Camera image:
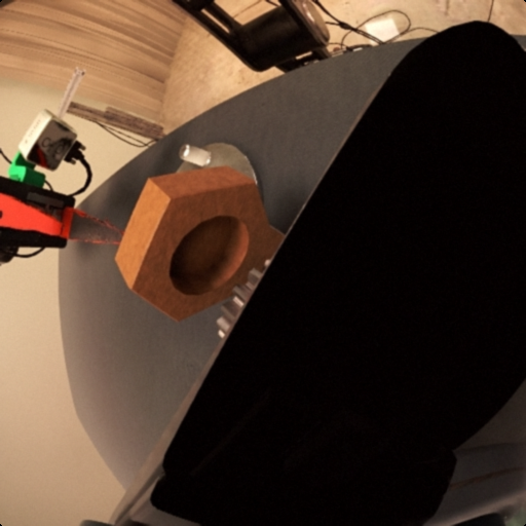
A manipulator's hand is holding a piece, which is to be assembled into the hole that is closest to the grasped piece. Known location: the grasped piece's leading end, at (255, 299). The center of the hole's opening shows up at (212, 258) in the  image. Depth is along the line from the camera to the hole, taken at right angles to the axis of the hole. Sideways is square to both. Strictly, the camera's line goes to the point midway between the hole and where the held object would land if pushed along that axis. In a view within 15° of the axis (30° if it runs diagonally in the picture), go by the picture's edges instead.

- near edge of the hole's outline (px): (187, 233)
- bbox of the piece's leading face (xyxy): [215, 256, 289, 337]
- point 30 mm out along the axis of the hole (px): (254, 299)
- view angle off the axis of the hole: 50 deg
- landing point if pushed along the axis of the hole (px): (218, 263)
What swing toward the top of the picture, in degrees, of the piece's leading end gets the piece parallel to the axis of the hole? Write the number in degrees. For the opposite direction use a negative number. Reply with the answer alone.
2
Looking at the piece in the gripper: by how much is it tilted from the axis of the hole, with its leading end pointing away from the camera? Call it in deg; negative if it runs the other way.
-2
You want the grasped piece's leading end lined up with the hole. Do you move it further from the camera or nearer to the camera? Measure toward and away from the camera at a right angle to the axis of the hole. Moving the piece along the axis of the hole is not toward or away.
nearer
